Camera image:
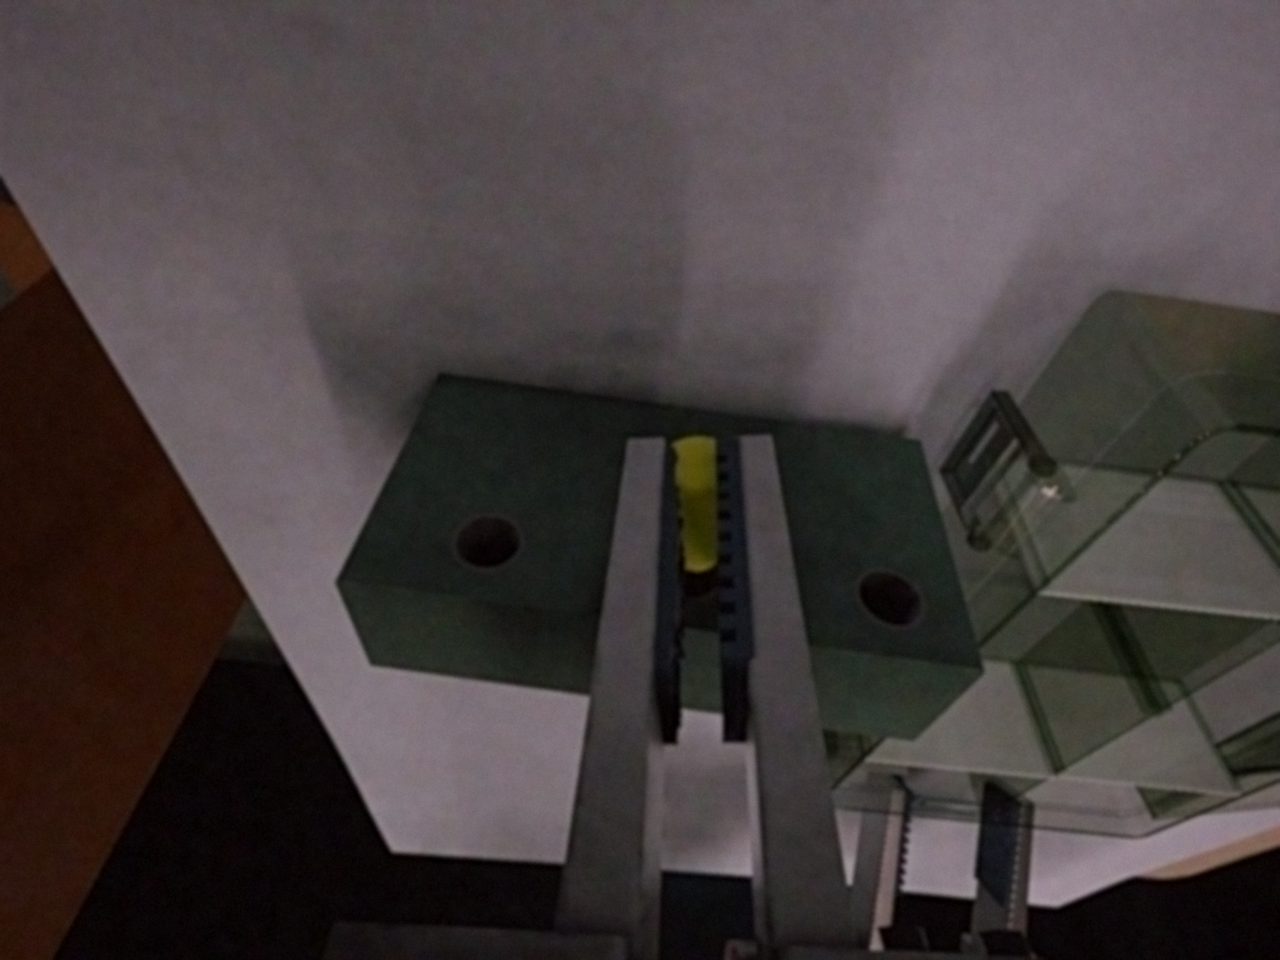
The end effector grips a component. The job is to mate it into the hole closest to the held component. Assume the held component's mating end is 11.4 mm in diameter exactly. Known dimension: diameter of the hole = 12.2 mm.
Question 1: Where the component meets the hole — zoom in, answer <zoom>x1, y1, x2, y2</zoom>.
<zoom>570, 400, 780, 610</zoom>
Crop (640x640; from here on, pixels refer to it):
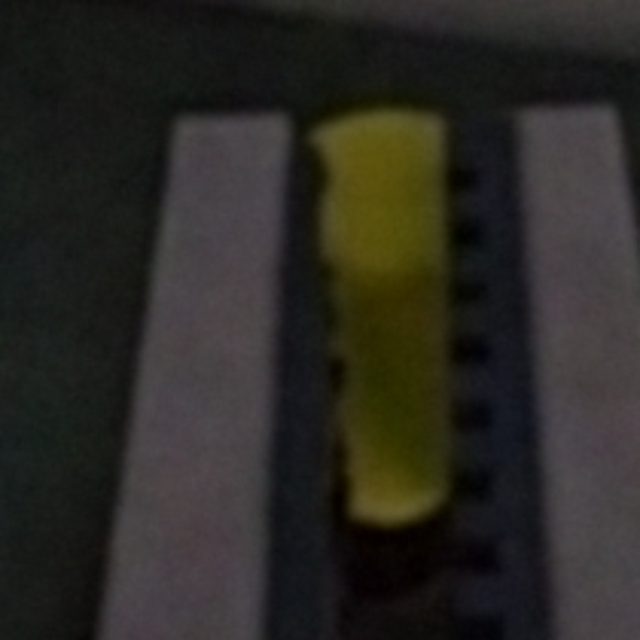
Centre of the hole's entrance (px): (364, 517)
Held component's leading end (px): (384, 481)
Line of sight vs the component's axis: 41°
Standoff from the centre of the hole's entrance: 4 mm
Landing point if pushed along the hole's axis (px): (374, 517)
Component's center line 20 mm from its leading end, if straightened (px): (443, 265)

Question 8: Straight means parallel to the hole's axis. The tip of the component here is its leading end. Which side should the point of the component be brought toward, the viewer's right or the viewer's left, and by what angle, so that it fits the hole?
The viewer's left, 8°

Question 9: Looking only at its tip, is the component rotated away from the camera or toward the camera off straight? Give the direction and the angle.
Toward the camera, 2°

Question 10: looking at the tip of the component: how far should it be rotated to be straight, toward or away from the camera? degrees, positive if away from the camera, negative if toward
+2°
